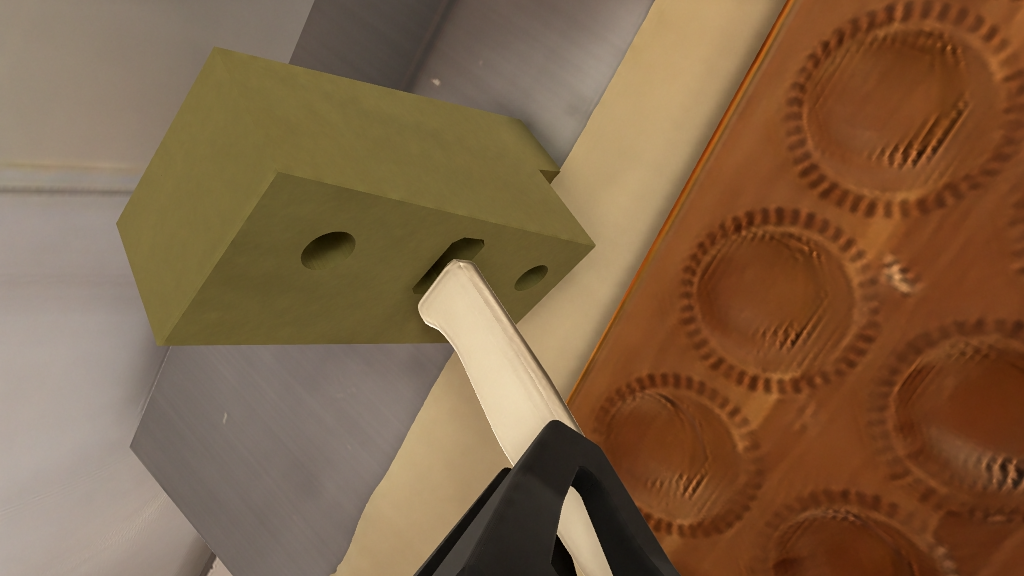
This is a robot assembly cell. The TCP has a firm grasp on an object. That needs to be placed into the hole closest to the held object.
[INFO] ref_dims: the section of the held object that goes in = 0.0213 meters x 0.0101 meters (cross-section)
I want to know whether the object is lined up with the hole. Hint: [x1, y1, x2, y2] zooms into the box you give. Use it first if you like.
[360, 150, 700, 490]
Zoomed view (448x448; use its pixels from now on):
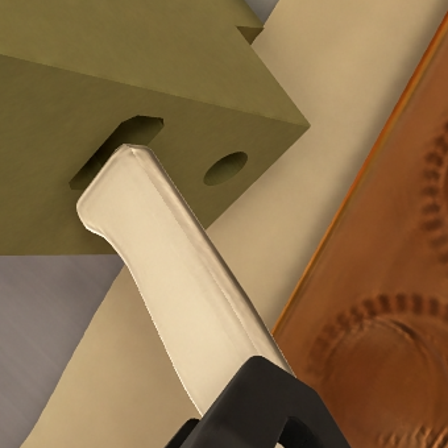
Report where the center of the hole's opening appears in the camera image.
[116, 154]
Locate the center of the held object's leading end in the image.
[109, 173]
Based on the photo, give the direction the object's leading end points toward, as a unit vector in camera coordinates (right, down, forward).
[-0.47, -0.71, 0.52]
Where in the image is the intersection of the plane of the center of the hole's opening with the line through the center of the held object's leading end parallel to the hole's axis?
[105, 166]
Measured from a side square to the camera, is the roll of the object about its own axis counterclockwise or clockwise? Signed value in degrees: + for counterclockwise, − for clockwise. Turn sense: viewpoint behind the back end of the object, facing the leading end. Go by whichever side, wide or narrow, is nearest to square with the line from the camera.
+35
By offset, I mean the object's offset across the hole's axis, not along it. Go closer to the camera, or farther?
Closer.
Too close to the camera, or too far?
Too far.
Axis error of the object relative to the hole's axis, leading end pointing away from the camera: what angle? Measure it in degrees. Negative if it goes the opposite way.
+6
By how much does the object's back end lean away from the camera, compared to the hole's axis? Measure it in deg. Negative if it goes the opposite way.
-6
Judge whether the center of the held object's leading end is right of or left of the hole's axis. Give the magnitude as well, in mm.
left, 3 mm
